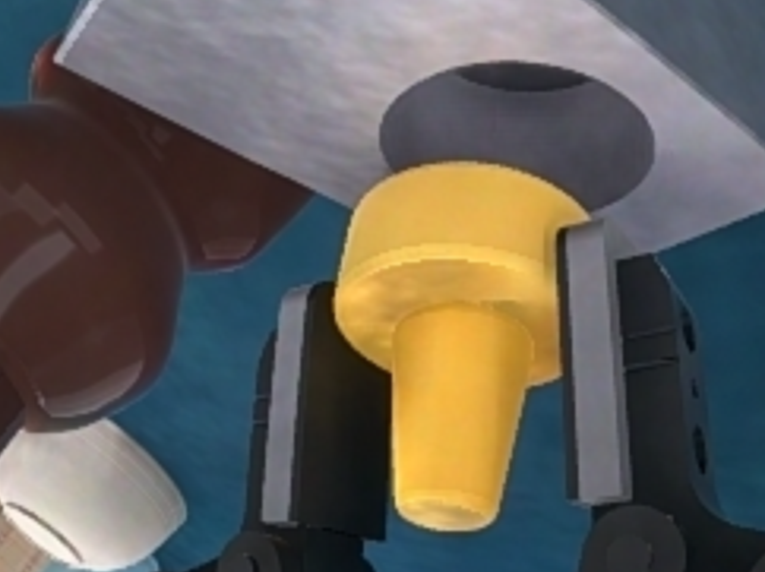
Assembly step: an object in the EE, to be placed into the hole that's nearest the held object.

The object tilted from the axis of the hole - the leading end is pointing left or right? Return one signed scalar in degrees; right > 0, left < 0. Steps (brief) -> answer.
Leading end at (474, 240)
30 mm back along its center line: (455, 415)
If it were straight, that would be at (460, 425)
The difference has a component of 4.4 px left
At about 7.18 px/mm, that's 4.4 / 7.18 = 0.6 mm
Its tail end leans asin(0.6 / 30) = 1° that way, so its leading end points right
Answer: 1
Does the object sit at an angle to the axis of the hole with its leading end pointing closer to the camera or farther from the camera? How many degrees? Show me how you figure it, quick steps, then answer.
Leading end at (474, 240)
30 mm back along its center line: (455, 415)
If it were straight, that would be at (460, 425)
The difference has a component of 8.3 px closer to the camera
At about 2.07 px/mm, that's 8.3 / 2.07 = 4.0 mm
Its tail end leans asin(4.0 / 30) = 8° that way, so its leading end points farther from the camera
Answer: 8° farther
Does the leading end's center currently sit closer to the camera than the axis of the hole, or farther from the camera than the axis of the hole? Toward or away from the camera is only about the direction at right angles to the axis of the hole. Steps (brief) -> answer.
Leading end at (474, 240), hole at (516, 151)
Gap along the axis ≈ 6.0 mm
Pushed straight in, it lands at (477, 207)
Its miss has a component of 57.9 px farther from the camera
Scale that way ≈ 3.58 px/mm
Offset = 57.9 / 3.58 = 16.2 mm
Answer: Farther
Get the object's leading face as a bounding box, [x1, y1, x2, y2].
[352, 157, 598, 306]
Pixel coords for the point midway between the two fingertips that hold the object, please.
(463, 312)
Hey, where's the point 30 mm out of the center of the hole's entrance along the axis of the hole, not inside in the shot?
(505, 346)
